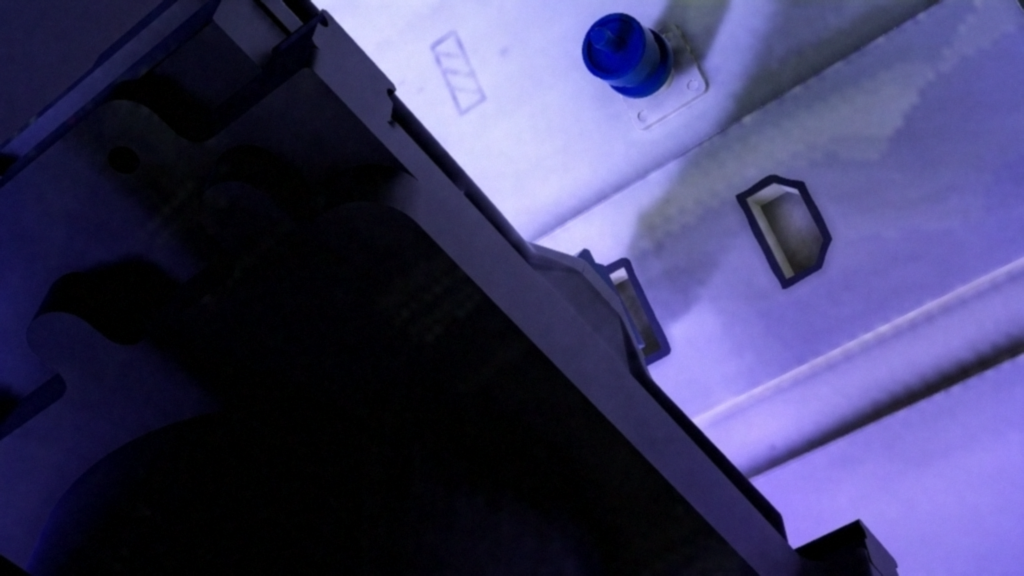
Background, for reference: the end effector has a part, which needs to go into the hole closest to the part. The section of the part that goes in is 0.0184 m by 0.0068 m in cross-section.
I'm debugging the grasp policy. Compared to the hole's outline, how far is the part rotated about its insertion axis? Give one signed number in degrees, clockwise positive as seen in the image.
-3°
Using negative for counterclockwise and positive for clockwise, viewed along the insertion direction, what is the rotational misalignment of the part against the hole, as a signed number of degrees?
-3°
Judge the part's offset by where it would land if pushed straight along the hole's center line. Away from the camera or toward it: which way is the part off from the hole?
toward
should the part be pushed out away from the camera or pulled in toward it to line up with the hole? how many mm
pushed out away from the camera, 1.7 mm
